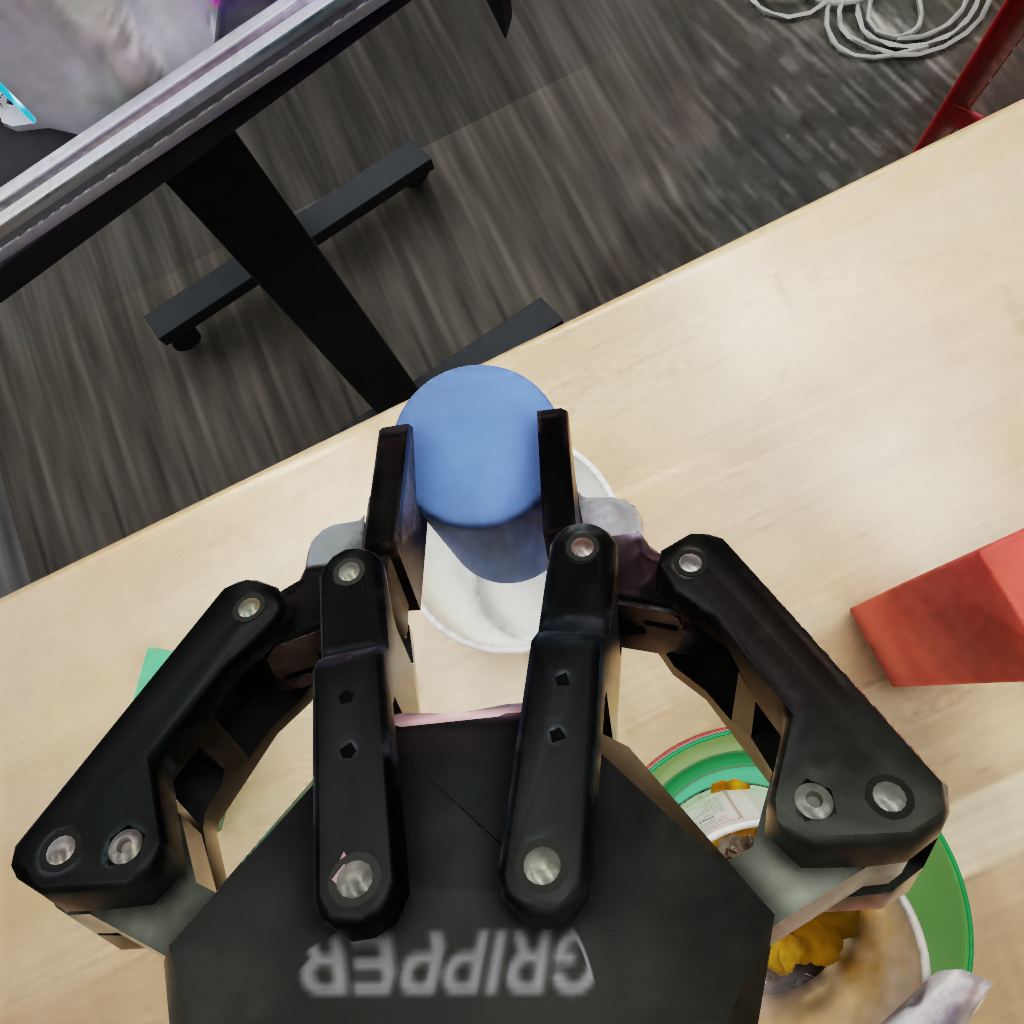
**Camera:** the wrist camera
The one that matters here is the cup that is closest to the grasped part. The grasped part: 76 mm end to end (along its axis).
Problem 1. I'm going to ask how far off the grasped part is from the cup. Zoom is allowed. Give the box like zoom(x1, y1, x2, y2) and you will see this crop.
zoom(360, 350, 800, 790)
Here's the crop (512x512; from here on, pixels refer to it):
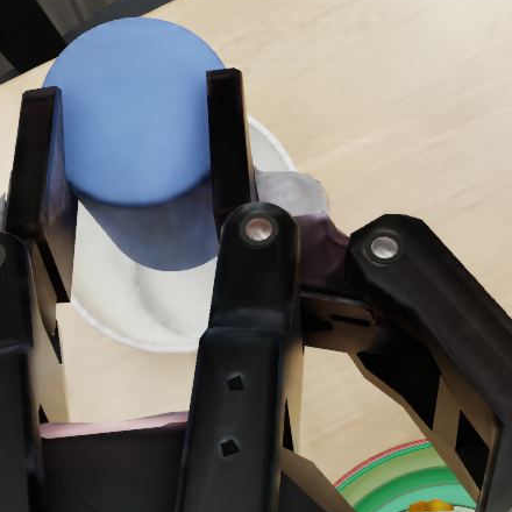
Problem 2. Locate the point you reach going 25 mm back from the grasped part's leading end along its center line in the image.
[163, 176]
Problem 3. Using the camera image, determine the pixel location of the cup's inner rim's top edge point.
[174, 101]
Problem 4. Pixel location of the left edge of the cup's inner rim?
[52, 224]
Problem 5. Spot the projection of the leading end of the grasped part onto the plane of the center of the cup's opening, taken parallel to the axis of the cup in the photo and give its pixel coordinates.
[191, 225]
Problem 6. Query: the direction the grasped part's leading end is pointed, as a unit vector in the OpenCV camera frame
[0.09, 0.24, 0.97]
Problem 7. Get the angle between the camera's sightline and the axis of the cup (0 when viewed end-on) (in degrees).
14
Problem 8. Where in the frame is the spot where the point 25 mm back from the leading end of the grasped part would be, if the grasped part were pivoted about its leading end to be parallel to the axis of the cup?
[157, 178]
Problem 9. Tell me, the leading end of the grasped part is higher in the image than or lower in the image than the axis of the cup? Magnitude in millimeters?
1.6 mm lower
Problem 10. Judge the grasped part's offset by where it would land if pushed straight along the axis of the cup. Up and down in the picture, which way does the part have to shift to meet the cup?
Up
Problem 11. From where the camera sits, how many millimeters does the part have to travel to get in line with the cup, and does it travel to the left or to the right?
5.3 mm, to the left
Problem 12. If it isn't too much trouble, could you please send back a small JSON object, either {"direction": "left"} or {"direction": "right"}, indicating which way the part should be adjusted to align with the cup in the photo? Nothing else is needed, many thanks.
{"direction": "left"}
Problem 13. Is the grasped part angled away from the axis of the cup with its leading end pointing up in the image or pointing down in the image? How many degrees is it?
1 deg down
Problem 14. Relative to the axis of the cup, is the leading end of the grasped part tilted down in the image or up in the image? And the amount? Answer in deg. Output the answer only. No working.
1 deg down
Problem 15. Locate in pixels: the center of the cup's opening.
[173, 220]
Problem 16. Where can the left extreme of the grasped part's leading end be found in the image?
[101, 202]
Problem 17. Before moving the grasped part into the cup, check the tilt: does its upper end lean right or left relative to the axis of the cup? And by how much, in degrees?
3 deg right
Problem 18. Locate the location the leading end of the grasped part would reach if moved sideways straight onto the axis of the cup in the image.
[153, 195]
